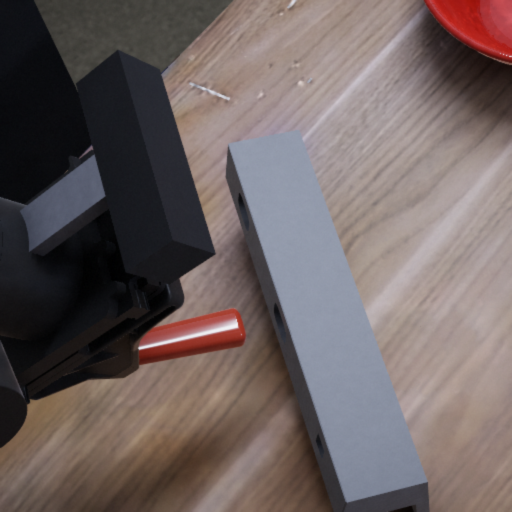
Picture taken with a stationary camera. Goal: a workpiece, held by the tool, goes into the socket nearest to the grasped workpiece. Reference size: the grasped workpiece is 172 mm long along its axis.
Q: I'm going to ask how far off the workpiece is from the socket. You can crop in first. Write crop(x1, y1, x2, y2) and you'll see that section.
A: crop(90, 210, 350, 470)
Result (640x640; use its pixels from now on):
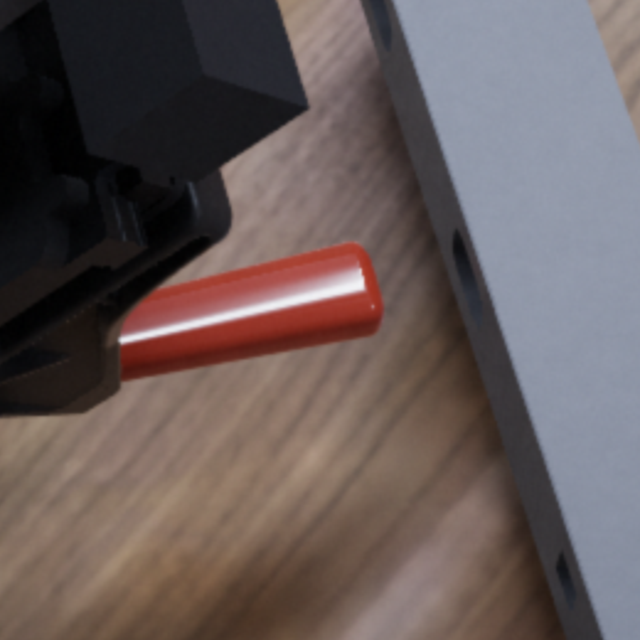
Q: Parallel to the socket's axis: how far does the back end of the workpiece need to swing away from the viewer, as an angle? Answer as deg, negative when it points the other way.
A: 0
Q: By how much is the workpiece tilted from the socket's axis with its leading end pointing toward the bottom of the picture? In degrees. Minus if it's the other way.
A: 0
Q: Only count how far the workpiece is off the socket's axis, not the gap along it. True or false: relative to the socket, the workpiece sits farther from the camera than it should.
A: False
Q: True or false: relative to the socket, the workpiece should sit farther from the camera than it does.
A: True
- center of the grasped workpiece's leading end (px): (377, 285)
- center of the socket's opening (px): (467, 278)
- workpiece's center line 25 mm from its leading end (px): (263, 310)
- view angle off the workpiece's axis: 80°
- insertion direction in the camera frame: [0.96, -0.20, 0.19]
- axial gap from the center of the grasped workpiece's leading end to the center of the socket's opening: 21.8 mm
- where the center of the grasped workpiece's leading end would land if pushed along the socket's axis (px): (474, 263)
